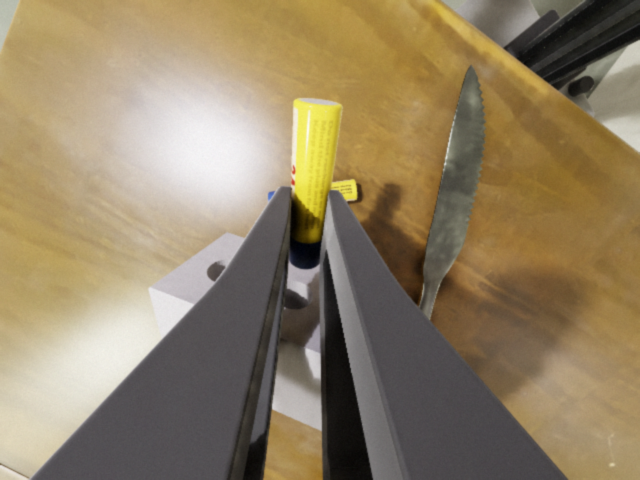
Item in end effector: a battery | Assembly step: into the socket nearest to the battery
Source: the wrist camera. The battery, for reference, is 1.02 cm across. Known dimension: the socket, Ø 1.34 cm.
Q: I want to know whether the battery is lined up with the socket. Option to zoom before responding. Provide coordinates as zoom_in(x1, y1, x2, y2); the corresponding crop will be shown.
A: zoom_in(170, 160, 380, 370)
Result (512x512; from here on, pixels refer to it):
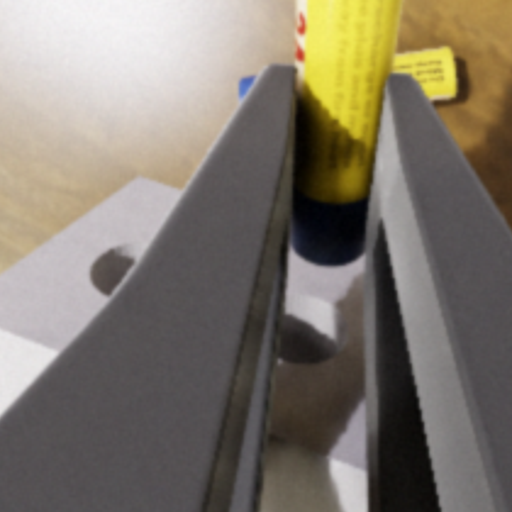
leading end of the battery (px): [328, 246]
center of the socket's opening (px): [302, 327]
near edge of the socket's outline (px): [295, 363]
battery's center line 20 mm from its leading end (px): [340, 109]
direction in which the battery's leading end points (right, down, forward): [-0.10, 0.80, 0.59]
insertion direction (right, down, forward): [-0.17, 0.84, 0.52]
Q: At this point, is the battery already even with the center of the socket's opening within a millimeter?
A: no
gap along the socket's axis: 14.4 mm
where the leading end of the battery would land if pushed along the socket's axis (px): [314, 327]
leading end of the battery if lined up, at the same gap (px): [315, 246]
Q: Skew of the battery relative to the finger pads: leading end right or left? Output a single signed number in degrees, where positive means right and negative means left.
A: 0
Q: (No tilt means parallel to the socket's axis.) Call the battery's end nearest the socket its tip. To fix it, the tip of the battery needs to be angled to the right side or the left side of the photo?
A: It needs to be angled to the left side.
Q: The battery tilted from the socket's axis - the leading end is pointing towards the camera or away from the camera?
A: away
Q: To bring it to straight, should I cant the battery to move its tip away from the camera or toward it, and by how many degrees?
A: Tip toward the camera, 5°
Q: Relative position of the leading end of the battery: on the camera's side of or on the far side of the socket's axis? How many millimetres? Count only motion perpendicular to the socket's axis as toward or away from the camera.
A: 0.4 mm to the far side
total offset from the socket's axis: 1.7 mm
